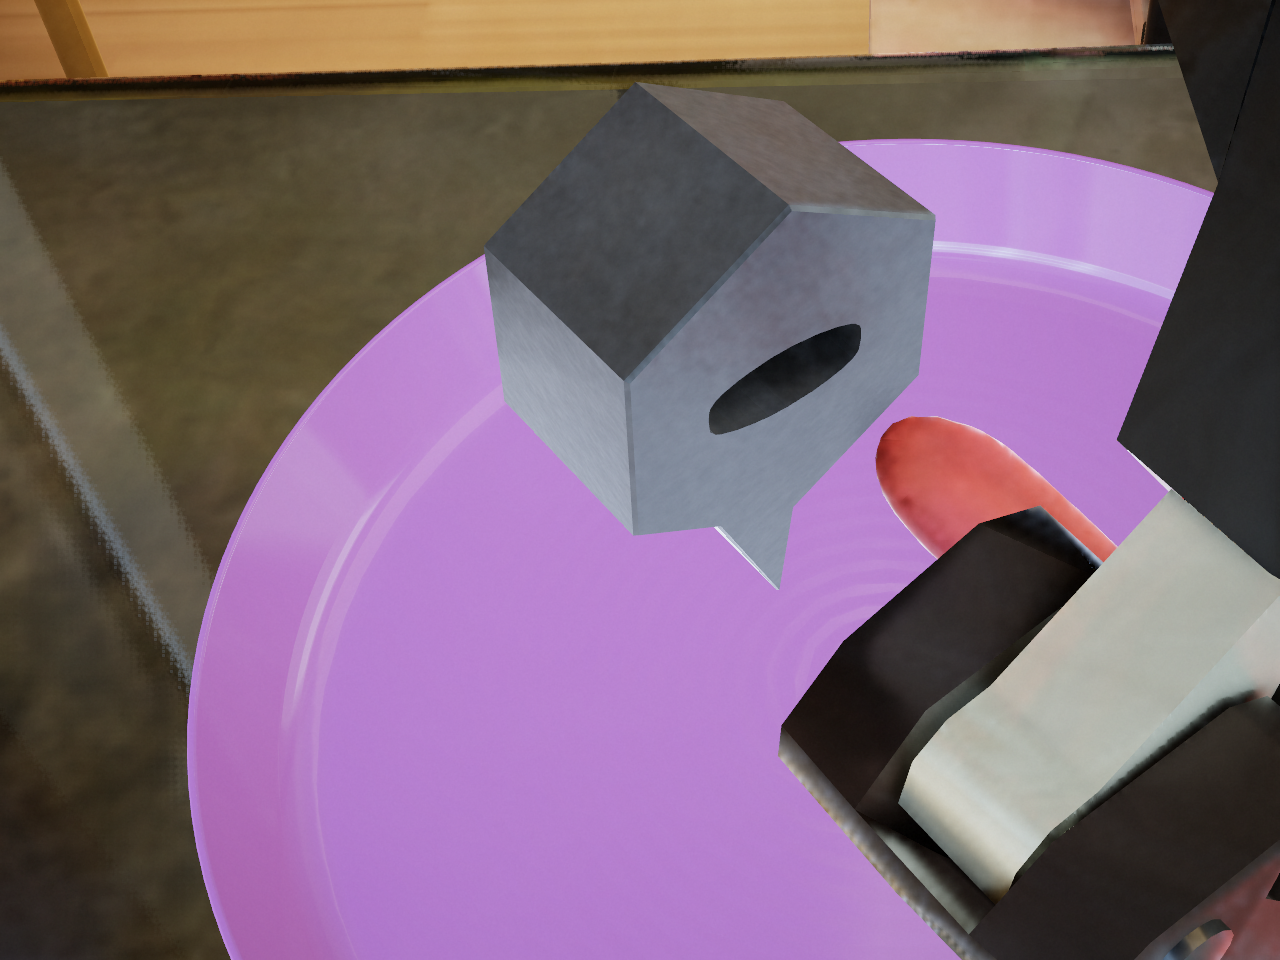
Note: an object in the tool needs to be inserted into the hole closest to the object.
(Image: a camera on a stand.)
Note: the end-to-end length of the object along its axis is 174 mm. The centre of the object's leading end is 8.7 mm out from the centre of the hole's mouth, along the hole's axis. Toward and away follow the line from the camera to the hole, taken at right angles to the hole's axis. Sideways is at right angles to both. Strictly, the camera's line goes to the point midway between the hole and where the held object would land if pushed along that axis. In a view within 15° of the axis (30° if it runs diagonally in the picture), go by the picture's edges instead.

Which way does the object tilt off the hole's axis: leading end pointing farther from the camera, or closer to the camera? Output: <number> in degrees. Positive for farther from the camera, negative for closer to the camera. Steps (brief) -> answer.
Leading end at (893, 424)
10 mm back along its center line: (944, 474)
If it were straight, that would be at (945, 469)
The difference has a component of 3.0 px farther from the camera
At about 3.6 px/mm, that's 3.0 / 3.6 = 0.8 mm
Its rear end leans asin(0.8 / 10) = 5° that way, so its leading end points closer to the camera
Final answer: -5
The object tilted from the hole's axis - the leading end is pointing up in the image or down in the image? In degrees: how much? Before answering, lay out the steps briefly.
Leading end at (893, 424)
10 mm back along its center line: (944, 474)
If it were straight, that would be at (945, 469)
The difference has a component of 4.3 px down in the image
At about 7.9 px/mm, that's 4.3 / 7.9 = 0.5 mm
Its rear end leans asin(0.5 / 10) = 3° that way, so its leading end points up in the image
Final answer: Up, 3°
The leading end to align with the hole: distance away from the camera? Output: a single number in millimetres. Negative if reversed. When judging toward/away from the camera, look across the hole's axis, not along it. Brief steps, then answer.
Leading end at (893, 424), hole at (786, 379)
Gap along the axis ≈ 8.7 mm
Pushed straight in, it lands at (850, 387)
Its miss has a component of 53.2 px farther from the camera
Scale that way ≈ 4.07 px/mm
Offset = 53.2 / 4.07 = 13.1 mm
Final answer: -13.1
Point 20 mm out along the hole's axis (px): (890, 471)
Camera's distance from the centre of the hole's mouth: 22.9 cm
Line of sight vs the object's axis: 65°
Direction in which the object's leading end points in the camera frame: [-0.58, -0.65, 0.48]
